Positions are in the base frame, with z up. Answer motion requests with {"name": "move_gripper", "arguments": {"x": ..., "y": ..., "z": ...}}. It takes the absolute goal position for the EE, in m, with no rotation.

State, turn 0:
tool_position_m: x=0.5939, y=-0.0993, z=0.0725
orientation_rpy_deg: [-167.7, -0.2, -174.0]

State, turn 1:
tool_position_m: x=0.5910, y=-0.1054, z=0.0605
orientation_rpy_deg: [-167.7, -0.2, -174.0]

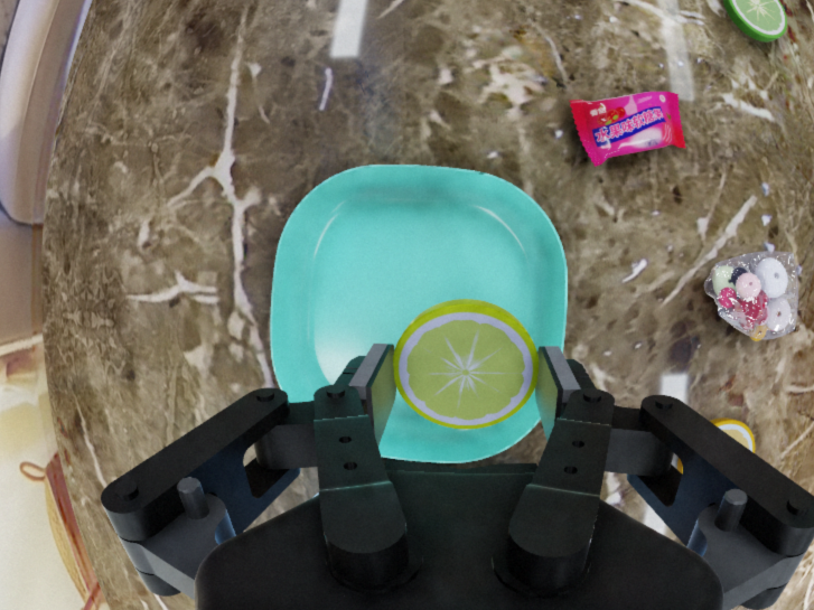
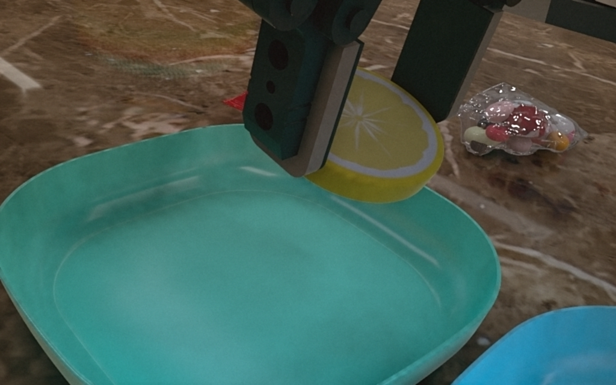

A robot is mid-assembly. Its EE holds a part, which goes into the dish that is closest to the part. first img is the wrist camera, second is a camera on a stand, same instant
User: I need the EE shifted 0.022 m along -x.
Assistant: {"name": "move_gripper", "arguments": {"x": 0.5690, "y": -0.1054, "z": 0.0605}}
